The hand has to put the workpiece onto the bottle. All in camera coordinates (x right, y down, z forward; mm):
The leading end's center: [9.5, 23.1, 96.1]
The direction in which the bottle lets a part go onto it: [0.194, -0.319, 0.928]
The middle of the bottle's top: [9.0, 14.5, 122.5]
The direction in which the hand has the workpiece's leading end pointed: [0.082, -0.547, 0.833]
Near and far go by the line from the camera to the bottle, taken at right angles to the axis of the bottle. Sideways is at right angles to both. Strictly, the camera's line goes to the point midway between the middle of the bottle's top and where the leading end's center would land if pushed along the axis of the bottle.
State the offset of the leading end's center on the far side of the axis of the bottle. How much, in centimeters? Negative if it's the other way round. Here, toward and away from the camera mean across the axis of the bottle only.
-0.15
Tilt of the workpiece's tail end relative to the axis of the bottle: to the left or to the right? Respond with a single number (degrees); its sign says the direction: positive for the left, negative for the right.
-9
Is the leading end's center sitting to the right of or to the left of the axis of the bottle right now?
right
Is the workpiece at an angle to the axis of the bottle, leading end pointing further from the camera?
no
